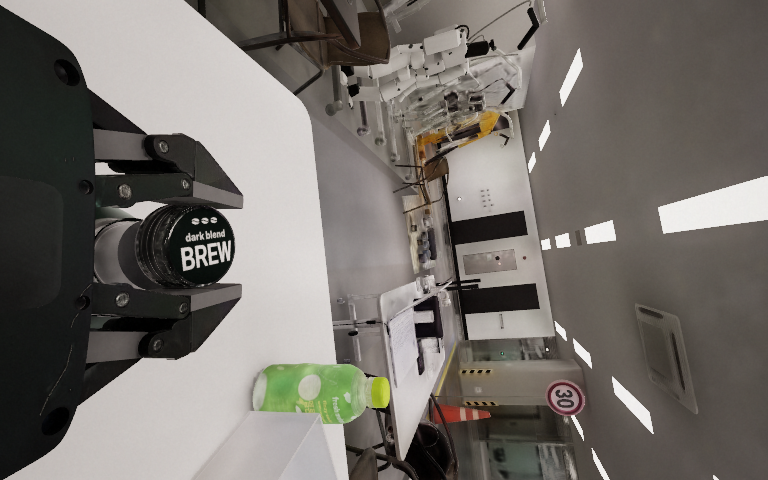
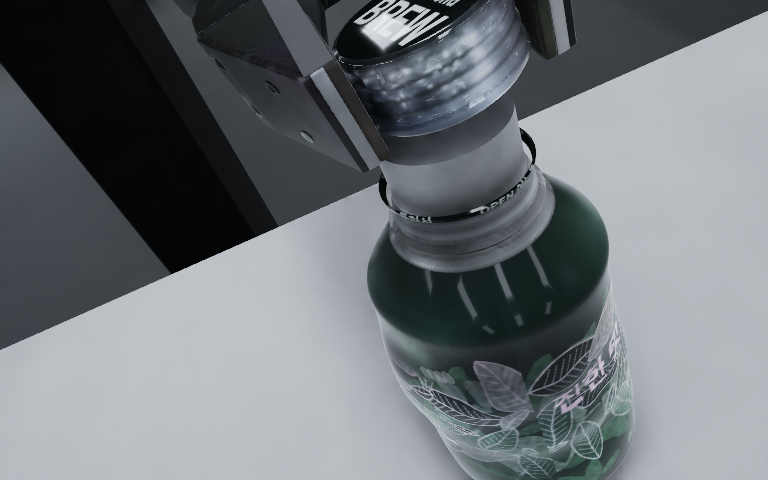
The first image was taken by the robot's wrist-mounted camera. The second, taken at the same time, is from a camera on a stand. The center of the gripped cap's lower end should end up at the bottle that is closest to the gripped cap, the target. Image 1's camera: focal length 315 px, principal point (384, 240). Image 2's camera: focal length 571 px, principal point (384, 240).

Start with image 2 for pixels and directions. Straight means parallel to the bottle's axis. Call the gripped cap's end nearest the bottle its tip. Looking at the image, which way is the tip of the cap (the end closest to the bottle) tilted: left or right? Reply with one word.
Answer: right

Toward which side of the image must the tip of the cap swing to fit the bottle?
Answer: Left

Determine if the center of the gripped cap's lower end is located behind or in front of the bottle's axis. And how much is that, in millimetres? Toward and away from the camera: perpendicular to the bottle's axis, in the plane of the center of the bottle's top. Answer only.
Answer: In front, 1.3 mm
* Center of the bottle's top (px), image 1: (157, 254)
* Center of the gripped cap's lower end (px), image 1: (176, 245)
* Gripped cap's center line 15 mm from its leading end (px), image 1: (201, 245)
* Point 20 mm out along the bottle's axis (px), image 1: (190, 249)
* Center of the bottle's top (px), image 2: (440, 120)
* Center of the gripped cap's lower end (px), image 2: (445, 82)
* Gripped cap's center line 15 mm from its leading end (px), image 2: (417, 20)
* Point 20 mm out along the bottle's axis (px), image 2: (416, 38)
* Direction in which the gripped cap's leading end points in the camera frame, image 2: [0.44, 0.66, 0.61]
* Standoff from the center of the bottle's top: 9.2 mm
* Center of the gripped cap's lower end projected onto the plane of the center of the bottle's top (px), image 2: (455, 118)
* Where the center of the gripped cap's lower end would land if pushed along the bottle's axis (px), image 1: (161, 248)
